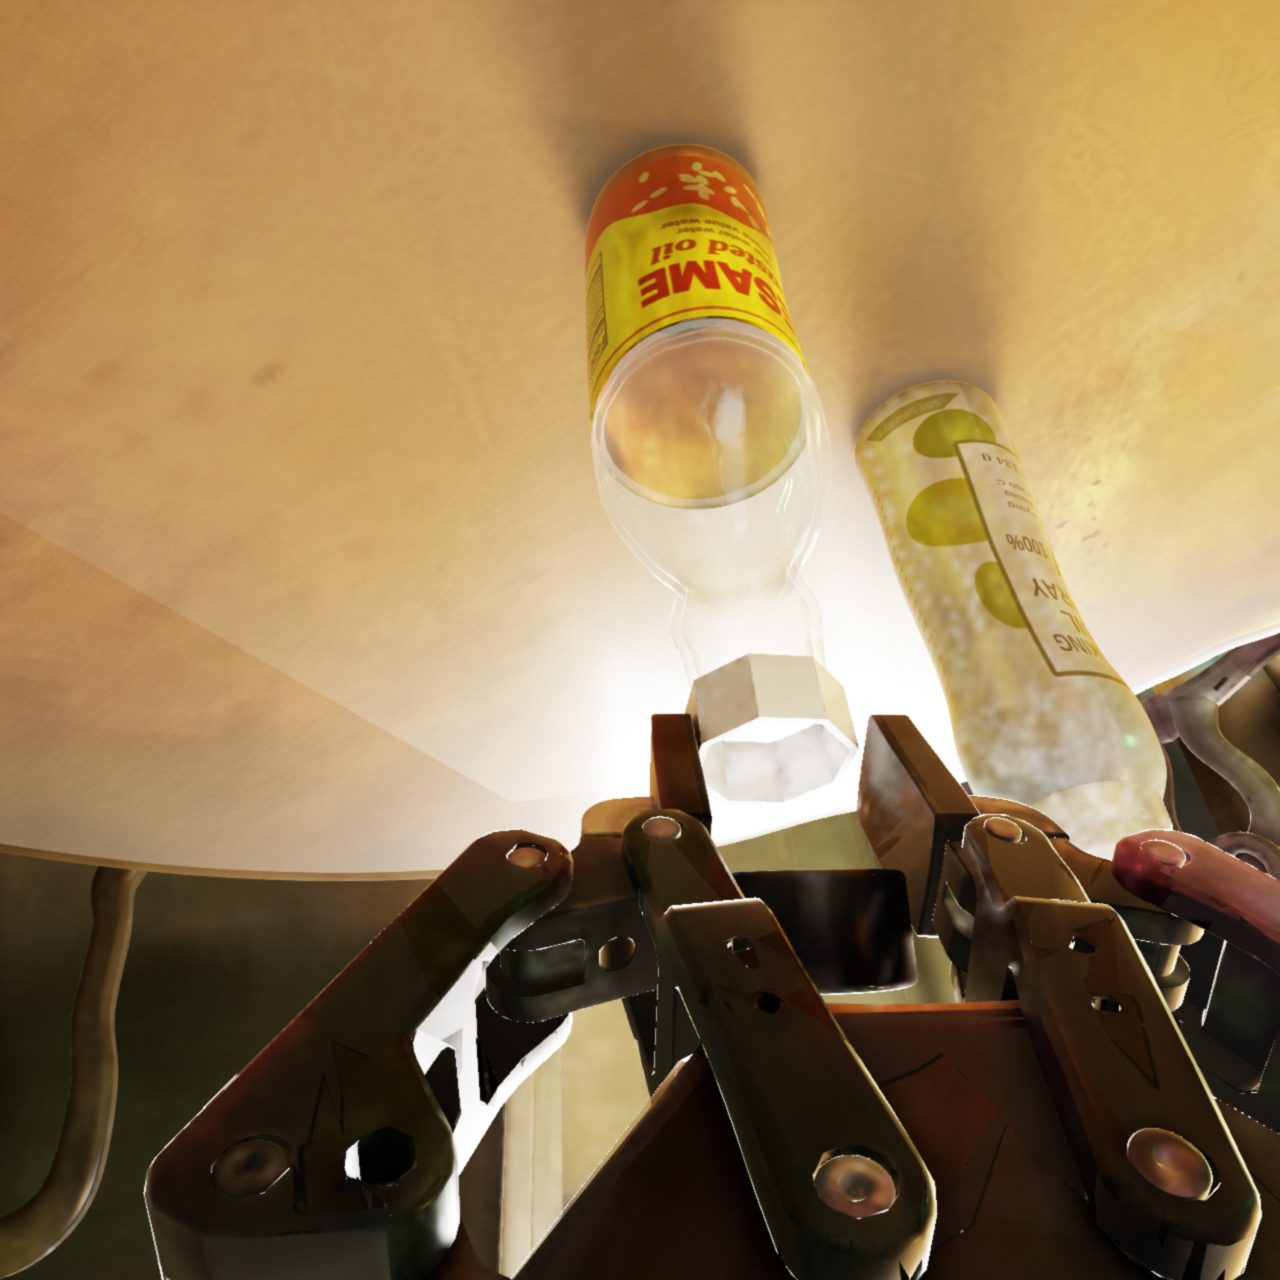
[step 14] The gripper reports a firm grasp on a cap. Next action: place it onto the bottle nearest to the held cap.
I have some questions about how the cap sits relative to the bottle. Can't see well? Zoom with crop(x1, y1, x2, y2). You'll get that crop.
crop(610, 640, 1000, 1030)
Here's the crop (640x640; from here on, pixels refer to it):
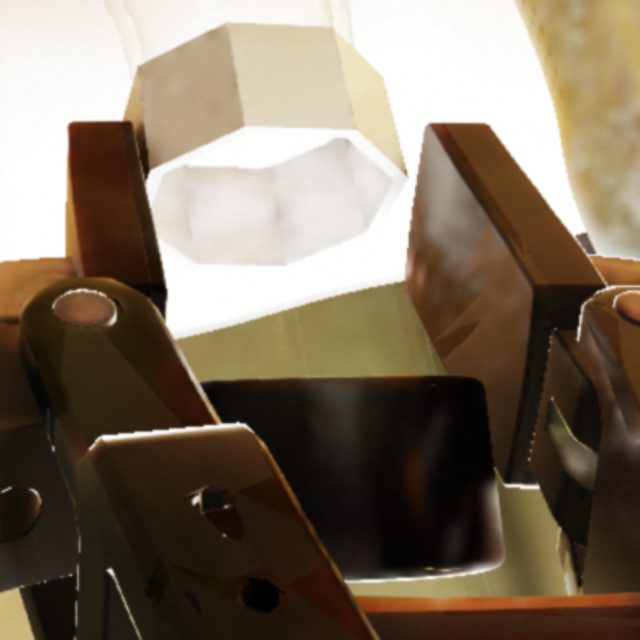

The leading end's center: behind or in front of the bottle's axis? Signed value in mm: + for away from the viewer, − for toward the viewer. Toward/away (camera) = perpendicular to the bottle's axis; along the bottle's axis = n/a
0

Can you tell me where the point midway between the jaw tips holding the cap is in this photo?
(265, 206)

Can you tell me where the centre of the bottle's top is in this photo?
(268, 204)

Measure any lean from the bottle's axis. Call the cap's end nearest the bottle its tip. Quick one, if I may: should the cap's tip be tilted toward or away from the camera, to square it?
Away

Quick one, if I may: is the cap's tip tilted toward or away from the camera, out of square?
Toward

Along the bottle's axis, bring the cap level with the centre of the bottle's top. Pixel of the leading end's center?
(270, 203)

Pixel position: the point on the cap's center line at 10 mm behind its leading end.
(309, 487)

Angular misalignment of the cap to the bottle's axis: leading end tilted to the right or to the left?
right

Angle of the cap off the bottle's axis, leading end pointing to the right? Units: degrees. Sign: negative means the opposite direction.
6

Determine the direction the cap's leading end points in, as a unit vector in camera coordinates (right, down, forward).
[-0.02, -0.96, 0.28]

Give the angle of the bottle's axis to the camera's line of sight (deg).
58°

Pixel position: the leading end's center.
(302, 381)

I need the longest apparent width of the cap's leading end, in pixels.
358 px

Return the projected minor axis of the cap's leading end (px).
12 px

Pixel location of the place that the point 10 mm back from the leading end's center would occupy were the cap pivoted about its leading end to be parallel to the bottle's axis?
(319, 478)

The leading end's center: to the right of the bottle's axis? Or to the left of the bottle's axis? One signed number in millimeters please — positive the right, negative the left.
0

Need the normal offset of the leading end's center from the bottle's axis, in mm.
0 mm
